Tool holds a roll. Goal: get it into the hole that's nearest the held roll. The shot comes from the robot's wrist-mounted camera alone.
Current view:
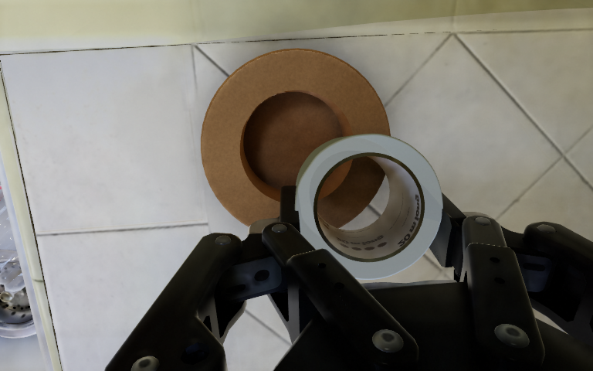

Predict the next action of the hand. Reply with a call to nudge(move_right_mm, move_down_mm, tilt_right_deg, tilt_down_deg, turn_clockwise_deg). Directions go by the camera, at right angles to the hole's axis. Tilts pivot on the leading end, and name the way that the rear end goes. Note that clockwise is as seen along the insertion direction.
nudge(-26.7, -21.5, 5, 7, 0)
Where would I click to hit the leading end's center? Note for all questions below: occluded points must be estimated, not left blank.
(350, 192)
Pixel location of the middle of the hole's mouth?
(297, 149)
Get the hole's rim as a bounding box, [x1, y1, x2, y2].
[240, 90, 353, 204]
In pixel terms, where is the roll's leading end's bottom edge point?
(349, 246)
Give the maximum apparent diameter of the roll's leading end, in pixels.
112
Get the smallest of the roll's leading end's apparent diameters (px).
109
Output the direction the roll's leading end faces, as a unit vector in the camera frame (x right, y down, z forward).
[0.00, -0.11, 0.99]
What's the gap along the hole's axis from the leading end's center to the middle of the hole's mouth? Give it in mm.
Unclear from nearly end-on: roughly 2 to 22 mm. A side view would settle it.
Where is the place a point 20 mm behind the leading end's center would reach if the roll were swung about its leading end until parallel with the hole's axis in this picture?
(360, 202)
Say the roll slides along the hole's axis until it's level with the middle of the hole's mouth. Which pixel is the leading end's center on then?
(348, 189)
